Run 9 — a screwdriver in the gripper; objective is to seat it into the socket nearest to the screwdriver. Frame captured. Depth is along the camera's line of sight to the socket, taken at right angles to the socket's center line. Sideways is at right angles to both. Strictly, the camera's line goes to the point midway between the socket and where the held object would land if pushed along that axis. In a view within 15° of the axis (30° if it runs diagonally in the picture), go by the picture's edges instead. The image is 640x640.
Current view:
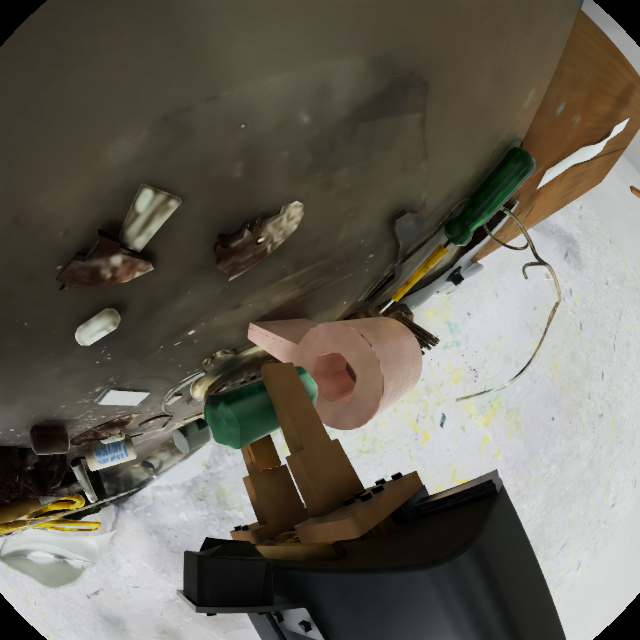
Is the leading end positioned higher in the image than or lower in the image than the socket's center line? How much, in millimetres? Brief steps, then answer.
Leading end at (302, 387), socket at (333, 378)
Gap along the axis ≈ 27.4 mm
Pushed straight in, it lands at (336, 375)
Its miss has a component of 1.0 px toward the top of the picture
Scale that way ≈ 1.79 px/mm
Offset = 1.0 / 1.79 = 0.6 mm
Final answer: Higher, 0.6 mm

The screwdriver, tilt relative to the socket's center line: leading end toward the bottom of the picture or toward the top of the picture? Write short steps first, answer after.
Leading end at (302, 387)
50 mm back along its center line: (215, 425)
If it were straight, that would be at (212, 415)
The difference has a component of 10.3 px toward the bottom of the picture
At about 2.69 px/mm, that's 10.3 / 2.69 = 3.8 mm
Its back end leans asin(3.8 / 50) = 4° that way, so its leading end points toward the top of the picture
Final answer: Up

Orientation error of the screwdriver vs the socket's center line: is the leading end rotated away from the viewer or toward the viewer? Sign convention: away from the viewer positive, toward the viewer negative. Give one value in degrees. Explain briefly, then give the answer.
Leading end at (302, 387)
50 mm back along its center line: (215, 425)
If it were straight, that would be at (212, 415)
The difference has a component of 0.1 px toward the viewer
At about 1.15 px/mm, that's 0.1 / 1.15 = 0.1 mm
Its back end leans asin(0.1 / 50) = 0° that way
Final answer: 0

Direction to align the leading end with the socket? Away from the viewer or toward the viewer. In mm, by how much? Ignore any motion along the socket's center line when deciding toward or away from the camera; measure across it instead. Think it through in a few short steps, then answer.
Leading end at (302, 387), socket at (333, 378)
Gap along the axis ≈ 27.4 mm
Pushed straight in, it lands at (336, 375)
Its miss has a component of 3.7 px toward the viewer
Scale that way ≈ 1.4 px/mm
Offset = 3.7 / 1.4 = 2.6 mm
Final answer: Away, 2.6 mm

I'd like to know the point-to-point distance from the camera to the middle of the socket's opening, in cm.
16.3 cm

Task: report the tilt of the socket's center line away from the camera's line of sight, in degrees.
39°

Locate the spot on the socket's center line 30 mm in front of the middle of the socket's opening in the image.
(296, 391)

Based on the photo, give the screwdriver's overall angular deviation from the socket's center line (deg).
4°
